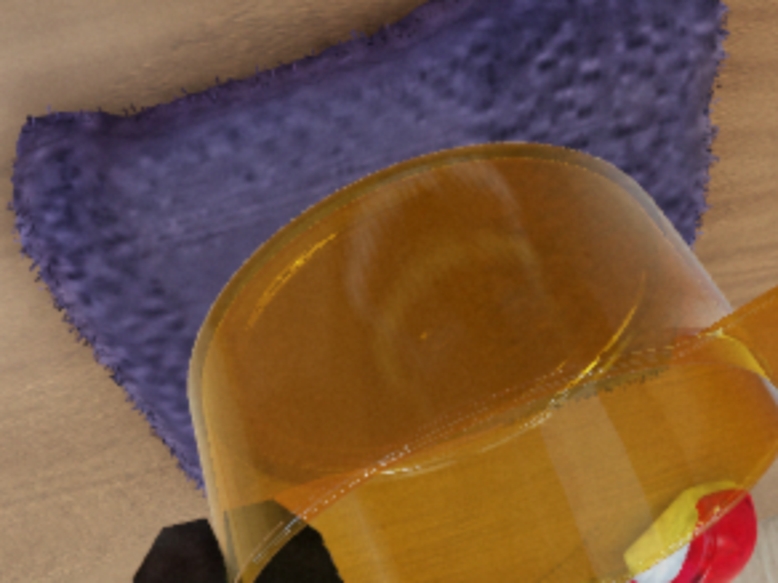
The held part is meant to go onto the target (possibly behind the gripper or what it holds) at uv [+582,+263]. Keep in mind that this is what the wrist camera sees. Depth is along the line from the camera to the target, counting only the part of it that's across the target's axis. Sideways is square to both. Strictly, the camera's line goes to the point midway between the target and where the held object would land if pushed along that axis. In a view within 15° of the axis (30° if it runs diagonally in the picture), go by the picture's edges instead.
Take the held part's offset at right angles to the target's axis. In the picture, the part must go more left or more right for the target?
More right
